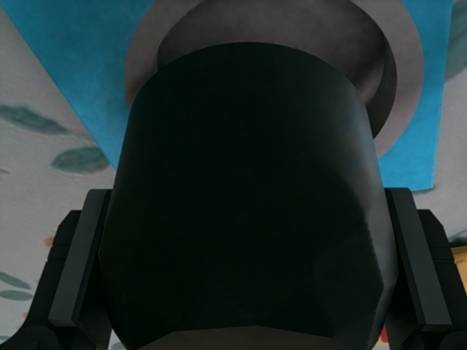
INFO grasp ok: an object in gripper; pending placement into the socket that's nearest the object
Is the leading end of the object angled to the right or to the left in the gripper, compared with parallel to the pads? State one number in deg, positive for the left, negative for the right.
0.3
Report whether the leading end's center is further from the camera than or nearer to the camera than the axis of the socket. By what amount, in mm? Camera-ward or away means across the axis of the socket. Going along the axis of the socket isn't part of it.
9.9 mm further
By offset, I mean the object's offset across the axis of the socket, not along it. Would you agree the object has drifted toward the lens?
No
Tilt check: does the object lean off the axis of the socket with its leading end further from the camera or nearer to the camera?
nearer
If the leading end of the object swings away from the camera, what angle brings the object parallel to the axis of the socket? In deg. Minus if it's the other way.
2.9
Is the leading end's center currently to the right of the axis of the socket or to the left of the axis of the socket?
left
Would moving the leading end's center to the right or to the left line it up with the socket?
right
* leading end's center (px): x=247, y=147
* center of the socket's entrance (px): x=270, y=105
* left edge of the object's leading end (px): x=131, y=149
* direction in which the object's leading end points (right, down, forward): [0.02, -0.76, 0.64]
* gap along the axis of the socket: 8.8 mm
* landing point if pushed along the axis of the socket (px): x=247, y=129
